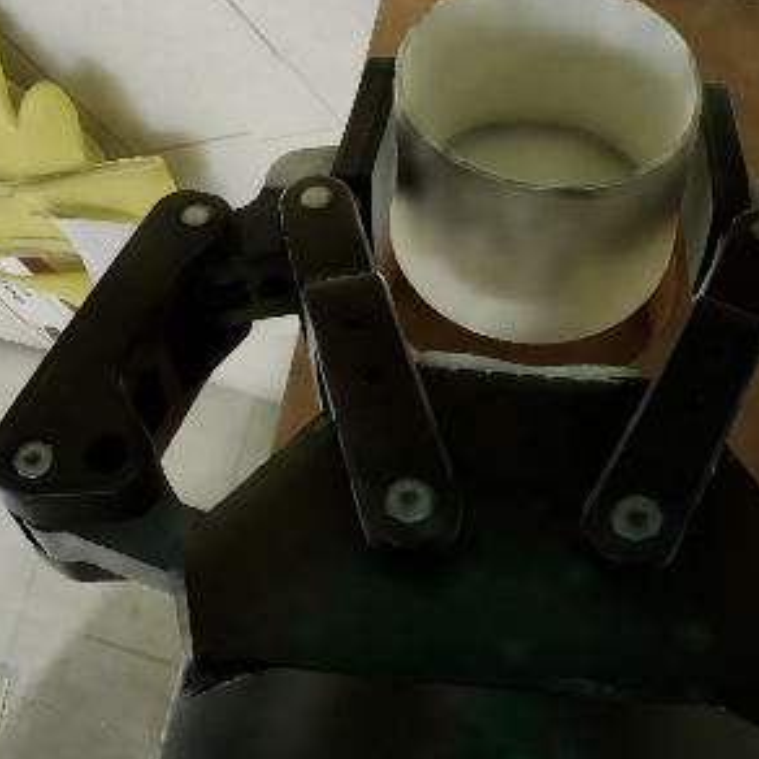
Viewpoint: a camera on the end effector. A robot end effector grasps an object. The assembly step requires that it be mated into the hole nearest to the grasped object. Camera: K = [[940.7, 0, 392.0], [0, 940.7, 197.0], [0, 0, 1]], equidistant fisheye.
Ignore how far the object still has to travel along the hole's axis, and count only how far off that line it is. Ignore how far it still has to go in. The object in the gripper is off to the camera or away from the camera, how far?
Away from the camera, 5.7 mm.
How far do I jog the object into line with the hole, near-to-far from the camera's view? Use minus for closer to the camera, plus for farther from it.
-5.7 mm
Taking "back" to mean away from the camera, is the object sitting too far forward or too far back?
too far back
